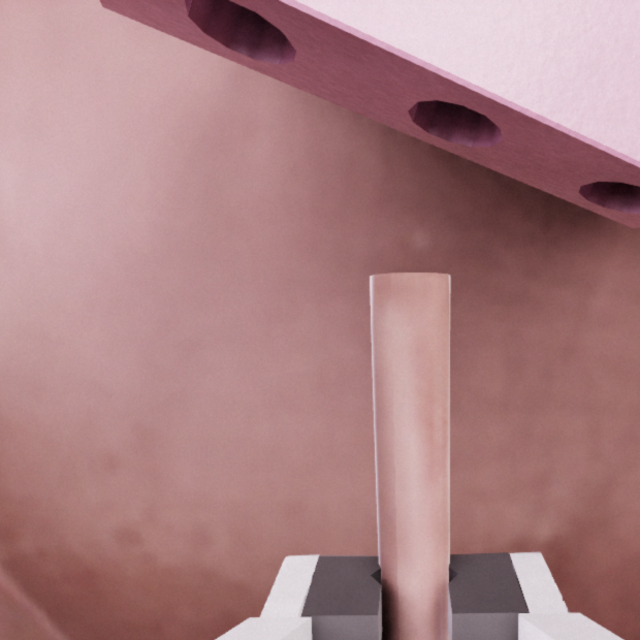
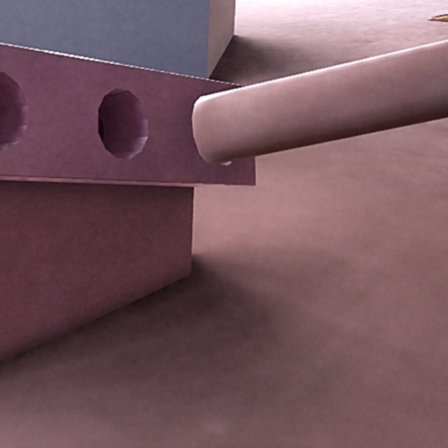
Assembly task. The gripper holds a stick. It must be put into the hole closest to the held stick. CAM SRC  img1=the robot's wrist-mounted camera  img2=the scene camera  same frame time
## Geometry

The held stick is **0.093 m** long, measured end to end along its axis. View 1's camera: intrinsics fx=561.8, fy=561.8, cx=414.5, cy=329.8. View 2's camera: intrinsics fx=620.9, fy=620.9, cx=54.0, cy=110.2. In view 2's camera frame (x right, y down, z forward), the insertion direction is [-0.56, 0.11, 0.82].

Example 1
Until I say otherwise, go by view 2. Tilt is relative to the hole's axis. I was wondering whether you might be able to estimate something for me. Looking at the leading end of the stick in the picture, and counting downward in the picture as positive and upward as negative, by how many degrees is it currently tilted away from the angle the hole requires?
+2°
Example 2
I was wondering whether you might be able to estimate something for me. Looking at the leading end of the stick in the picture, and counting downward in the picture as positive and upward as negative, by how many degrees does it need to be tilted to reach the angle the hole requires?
-2°
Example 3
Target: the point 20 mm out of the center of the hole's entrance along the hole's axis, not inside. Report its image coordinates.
(196, 113)
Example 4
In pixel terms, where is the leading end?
(207, 130)
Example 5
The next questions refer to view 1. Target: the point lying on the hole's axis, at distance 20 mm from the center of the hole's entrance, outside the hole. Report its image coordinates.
(414, 262)
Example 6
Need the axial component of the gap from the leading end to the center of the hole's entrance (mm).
21.7 mm
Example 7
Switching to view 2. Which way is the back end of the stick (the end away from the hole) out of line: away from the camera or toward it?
Away from the camera
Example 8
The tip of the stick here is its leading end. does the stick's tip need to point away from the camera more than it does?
yes
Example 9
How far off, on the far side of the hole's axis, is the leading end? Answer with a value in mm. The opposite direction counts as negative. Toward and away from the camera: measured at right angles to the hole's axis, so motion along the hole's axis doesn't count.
0.4
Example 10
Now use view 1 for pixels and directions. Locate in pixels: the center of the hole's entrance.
(455, 125)
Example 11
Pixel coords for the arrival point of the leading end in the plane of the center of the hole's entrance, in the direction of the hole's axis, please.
(452, 133)
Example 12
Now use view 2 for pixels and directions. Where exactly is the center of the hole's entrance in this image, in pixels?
(123, 123)
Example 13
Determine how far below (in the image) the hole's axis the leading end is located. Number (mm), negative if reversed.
3.3
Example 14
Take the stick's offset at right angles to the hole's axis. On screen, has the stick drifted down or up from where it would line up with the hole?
Down
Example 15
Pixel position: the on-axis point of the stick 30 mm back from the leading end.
(396, 102)
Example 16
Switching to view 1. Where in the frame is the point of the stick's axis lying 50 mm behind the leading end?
(414, 614)
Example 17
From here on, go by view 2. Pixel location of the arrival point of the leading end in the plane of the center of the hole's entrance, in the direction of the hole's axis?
(126, 139)
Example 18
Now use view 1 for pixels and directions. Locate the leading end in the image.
(410, 275)
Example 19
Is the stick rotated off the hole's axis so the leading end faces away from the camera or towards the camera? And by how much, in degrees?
0°
